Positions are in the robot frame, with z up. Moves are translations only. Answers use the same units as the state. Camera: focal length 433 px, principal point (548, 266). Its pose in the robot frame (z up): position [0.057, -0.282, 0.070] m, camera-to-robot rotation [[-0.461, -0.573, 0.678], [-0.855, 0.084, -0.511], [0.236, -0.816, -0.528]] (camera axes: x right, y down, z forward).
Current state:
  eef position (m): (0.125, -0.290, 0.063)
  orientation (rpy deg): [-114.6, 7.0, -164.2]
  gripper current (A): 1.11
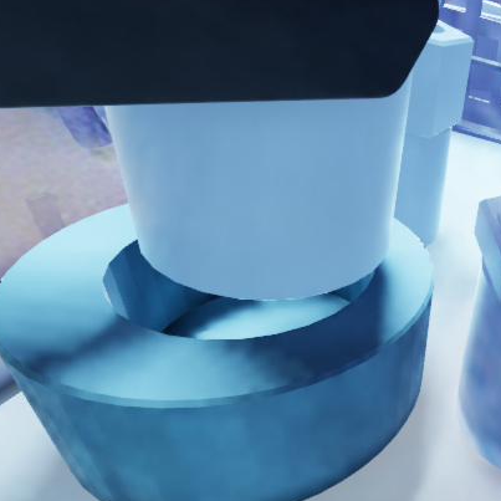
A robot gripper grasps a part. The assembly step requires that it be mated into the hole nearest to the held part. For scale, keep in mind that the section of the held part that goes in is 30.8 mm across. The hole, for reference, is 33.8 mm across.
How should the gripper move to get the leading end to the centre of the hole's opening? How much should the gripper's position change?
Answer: (0.001, 0.003, -0.005)
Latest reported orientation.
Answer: [-114.6, 7.0, -164.2]
